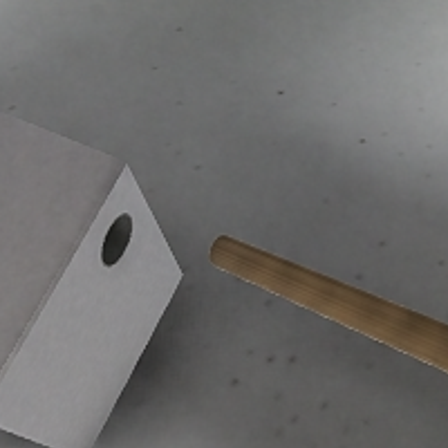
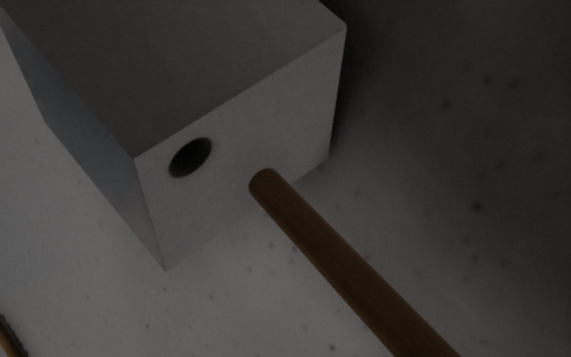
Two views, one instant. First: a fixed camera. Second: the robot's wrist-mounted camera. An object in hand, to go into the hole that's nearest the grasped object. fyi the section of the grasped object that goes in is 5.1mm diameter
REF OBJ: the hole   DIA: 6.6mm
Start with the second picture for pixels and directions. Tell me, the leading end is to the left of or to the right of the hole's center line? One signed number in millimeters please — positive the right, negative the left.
5
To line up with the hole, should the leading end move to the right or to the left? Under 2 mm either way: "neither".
Left
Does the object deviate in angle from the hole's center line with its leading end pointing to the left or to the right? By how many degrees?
1 degree right
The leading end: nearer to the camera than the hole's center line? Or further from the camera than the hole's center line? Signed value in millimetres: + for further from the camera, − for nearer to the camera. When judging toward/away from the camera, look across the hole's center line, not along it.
-4
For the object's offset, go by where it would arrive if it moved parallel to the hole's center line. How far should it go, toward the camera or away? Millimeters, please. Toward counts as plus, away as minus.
-4 mm
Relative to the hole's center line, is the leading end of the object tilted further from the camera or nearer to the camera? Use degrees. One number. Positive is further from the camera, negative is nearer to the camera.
-1
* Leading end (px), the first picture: (213, 247)
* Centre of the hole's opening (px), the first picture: (117, 240)
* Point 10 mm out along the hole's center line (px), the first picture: (188, 270)
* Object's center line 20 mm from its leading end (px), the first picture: (358, 309)
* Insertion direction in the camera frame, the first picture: [-0.91, -0.39, 0.16]
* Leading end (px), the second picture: (258, 177)
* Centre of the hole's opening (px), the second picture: (190, 157)
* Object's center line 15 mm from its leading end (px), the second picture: (341, 265)
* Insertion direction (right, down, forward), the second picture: [-0.64, -0.66, 0.39]
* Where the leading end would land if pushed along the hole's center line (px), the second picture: (207, 123)
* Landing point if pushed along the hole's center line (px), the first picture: (141, 218)
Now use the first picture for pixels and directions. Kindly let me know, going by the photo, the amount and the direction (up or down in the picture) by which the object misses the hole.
Up, 4 mm
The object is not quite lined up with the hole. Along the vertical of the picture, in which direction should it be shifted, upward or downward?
Downward
